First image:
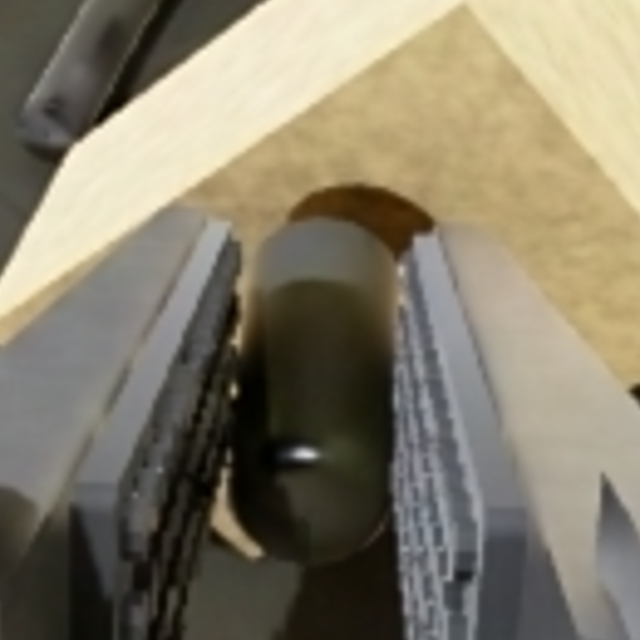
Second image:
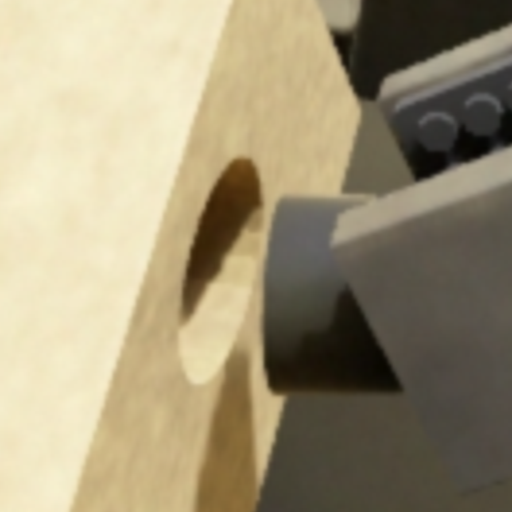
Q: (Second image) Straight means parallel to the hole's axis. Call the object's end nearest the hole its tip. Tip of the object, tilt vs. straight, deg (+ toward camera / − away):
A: 5°
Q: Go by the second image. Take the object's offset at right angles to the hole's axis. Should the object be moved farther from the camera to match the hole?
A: Yes
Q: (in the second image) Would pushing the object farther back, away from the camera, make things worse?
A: No
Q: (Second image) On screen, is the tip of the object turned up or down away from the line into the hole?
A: down
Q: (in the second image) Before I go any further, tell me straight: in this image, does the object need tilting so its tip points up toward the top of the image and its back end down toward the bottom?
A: Yes
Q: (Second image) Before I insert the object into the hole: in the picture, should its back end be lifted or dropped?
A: Dropped
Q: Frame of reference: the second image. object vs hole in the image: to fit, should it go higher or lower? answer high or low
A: high
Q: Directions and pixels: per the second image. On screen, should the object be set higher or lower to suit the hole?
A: higher
